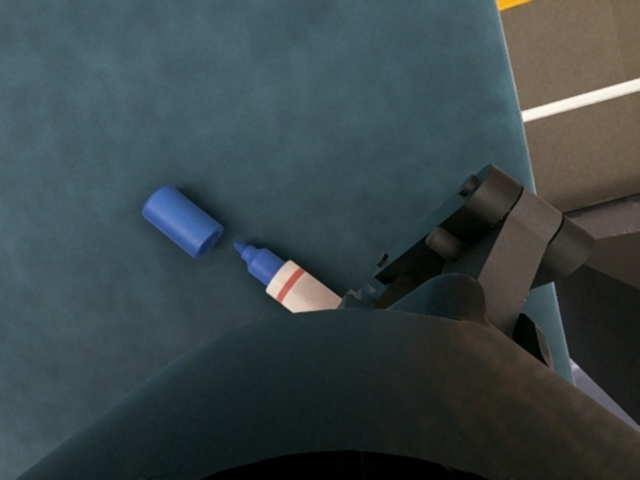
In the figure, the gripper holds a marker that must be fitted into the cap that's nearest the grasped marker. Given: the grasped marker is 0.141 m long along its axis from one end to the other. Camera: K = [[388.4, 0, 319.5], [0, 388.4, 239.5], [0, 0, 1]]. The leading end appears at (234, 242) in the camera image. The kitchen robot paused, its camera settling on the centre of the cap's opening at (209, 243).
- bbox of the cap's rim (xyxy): [198, 231, 220, 255]
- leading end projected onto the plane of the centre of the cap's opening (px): (220, 231)
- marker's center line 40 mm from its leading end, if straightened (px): (302, 297)
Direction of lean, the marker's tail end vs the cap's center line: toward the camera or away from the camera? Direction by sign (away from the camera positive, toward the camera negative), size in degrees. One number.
-7
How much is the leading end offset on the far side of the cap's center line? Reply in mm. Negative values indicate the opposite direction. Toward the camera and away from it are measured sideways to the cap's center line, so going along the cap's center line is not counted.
1
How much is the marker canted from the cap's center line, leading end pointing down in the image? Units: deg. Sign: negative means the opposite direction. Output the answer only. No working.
1
